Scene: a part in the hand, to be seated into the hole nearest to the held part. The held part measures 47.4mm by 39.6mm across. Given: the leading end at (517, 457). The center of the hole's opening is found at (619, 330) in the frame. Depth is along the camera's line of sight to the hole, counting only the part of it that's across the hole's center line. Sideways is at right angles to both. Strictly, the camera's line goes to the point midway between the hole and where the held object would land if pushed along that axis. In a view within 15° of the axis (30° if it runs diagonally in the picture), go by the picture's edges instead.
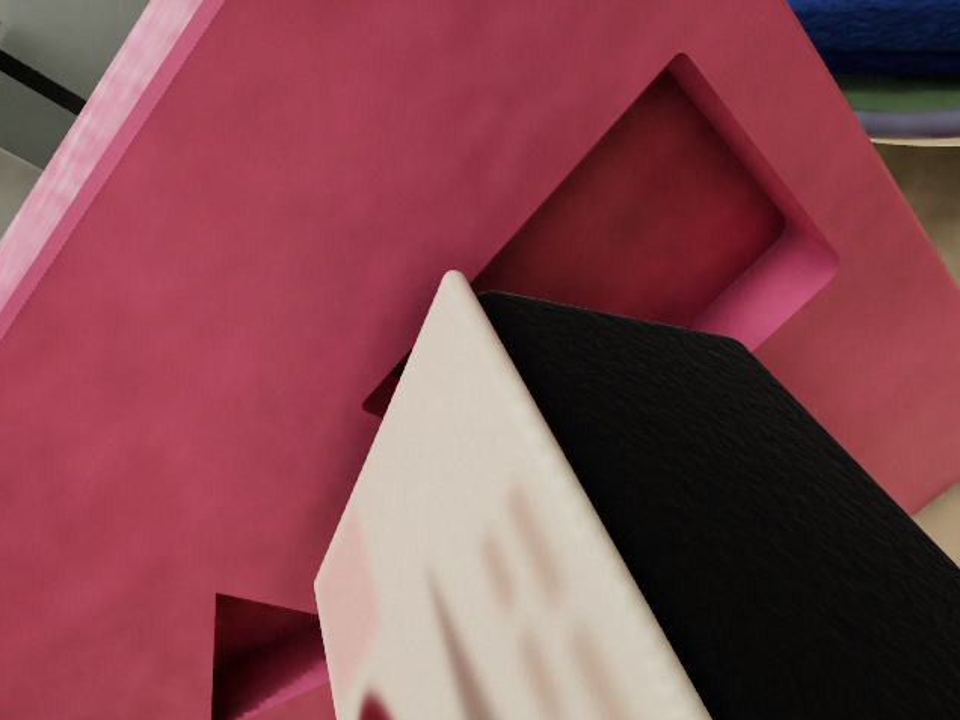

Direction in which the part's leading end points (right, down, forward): [-0.31, -0.61, 0.73]
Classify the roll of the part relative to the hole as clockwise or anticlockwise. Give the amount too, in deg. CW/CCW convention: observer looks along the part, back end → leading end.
21° anticlockwise
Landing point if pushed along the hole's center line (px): (497, 418)
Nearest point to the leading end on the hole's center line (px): (647, 366)
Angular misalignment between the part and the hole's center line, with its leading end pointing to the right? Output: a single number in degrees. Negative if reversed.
1
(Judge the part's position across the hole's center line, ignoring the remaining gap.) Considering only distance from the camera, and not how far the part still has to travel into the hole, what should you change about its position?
Move it closer to the camera
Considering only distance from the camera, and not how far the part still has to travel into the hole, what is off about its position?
It is too far from the camera
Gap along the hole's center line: 7.4 mm
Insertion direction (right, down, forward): [-0.31, -0.60, 0.74]
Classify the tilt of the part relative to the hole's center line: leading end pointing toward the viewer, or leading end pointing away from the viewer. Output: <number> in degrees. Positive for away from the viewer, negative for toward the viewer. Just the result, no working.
-1
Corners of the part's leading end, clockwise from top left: (444, 265), (736, 326), (563, 576), (311, 582)
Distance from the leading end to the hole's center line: 19.2 mm
